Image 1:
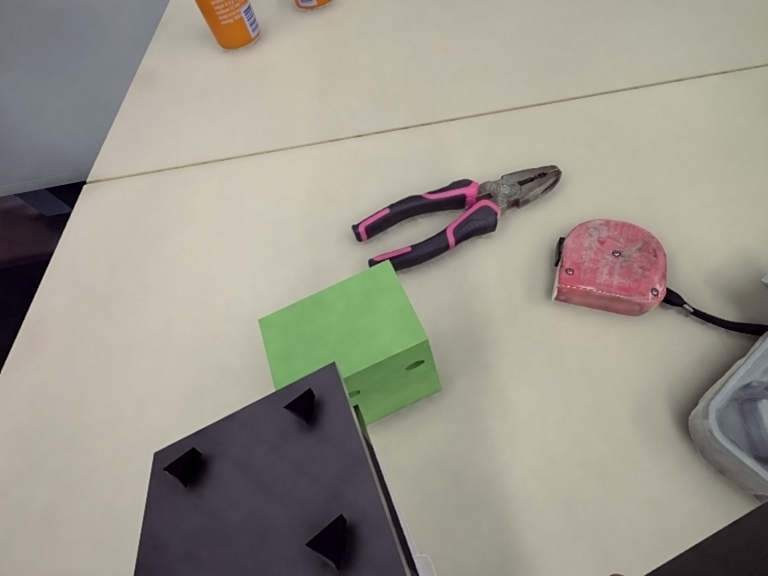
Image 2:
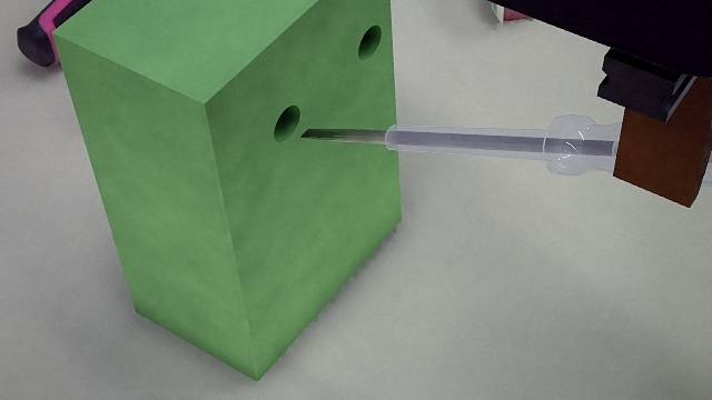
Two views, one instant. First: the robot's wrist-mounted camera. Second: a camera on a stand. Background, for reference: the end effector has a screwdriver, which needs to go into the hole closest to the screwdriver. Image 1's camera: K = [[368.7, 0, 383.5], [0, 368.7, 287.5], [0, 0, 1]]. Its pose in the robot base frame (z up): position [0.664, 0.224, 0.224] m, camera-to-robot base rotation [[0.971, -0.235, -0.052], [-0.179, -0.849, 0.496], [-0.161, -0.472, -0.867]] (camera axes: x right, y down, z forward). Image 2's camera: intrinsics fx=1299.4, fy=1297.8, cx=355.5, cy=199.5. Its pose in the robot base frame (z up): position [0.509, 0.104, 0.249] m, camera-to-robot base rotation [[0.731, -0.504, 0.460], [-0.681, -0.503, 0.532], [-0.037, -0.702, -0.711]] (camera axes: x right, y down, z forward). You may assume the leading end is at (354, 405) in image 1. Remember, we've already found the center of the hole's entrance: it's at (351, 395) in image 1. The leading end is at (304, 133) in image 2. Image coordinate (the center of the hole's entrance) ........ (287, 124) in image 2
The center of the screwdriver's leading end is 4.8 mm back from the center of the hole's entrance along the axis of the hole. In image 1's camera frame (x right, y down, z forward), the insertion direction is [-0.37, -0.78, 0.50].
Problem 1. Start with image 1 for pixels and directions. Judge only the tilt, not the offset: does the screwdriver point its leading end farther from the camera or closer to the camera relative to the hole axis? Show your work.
If it were straight, the screwdriver would be seen about 75° from end-on
It's seen about 53° from end-on
Its rear end leans 75 - 53 = 22° closer to the camera, so its leading end points farther from the camera
Answer: farther
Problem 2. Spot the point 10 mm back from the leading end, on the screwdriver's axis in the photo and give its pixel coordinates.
(361, 425)
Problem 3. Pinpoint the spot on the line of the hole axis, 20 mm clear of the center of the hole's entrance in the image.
(367, 441)
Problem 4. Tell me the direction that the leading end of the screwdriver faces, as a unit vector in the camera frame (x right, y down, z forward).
[-0.34, -0.53, 0.78]
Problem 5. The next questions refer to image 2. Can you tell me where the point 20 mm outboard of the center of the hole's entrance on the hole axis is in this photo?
(365, 160)
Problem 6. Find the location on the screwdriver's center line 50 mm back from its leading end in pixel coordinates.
(510, 143)
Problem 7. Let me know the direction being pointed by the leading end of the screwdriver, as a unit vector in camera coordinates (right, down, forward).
[-0.78, -0.07, 0.63]
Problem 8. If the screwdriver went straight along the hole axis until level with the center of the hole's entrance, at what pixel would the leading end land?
(286, 124)
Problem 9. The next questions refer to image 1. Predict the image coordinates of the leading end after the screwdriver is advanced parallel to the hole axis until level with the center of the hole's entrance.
(350, 395)
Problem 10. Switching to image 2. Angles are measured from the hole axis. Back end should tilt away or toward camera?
away
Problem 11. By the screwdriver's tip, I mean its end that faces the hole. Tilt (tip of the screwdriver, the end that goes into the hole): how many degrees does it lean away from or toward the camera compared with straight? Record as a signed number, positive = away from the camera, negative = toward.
15°
